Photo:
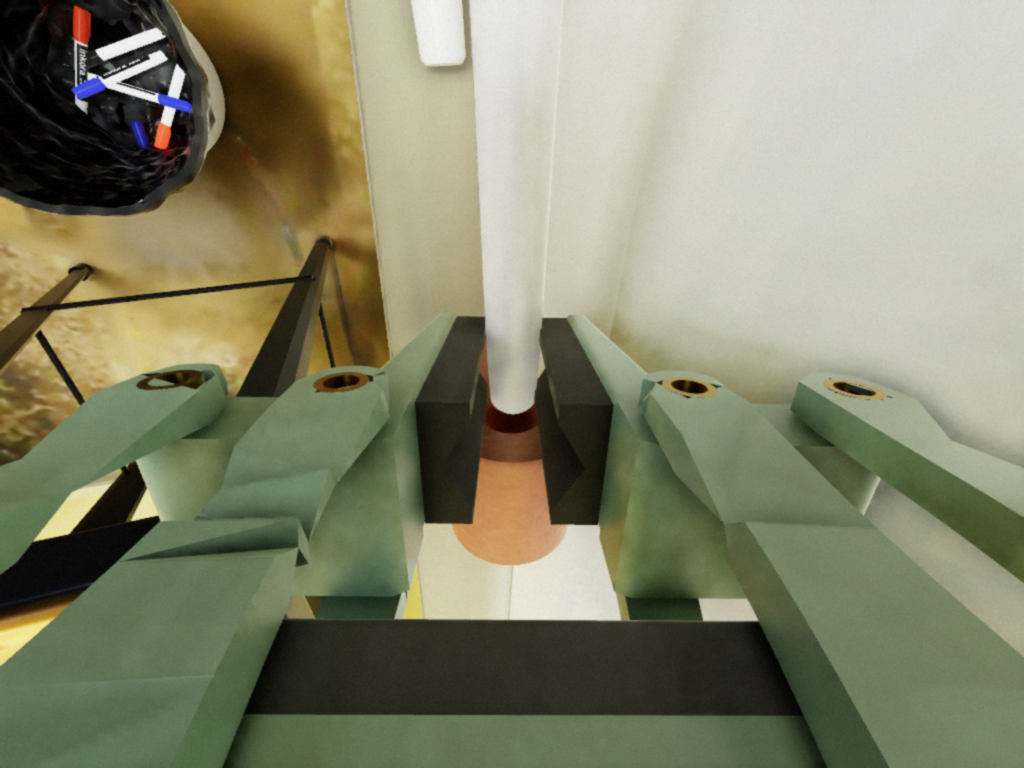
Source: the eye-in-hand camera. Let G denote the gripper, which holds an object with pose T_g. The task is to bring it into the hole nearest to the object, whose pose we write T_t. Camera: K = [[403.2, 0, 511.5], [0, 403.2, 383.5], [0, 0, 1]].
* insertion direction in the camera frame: [-0.02, 0.84, 0.55]
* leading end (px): [513, 400]
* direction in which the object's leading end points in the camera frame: [0.00, 0.71, 0.70]
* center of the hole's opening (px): [512, 413]
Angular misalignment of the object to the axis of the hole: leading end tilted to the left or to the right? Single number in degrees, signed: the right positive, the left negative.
1
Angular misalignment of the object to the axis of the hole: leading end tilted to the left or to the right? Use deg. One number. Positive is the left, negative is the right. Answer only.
-1
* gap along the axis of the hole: 5 mm
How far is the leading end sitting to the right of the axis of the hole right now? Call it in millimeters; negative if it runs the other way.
0
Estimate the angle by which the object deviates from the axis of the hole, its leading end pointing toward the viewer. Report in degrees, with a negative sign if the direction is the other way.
-11
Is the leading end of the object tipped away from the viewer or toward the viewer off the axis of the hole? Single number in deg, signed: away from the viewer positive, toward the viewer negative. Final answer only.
11
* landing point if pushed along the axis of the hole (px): [512, 413]
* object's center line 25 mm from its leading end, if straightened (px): [514, 315]
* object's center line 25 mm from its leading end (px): [513, 325]
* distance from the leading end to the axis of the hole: 0 mm
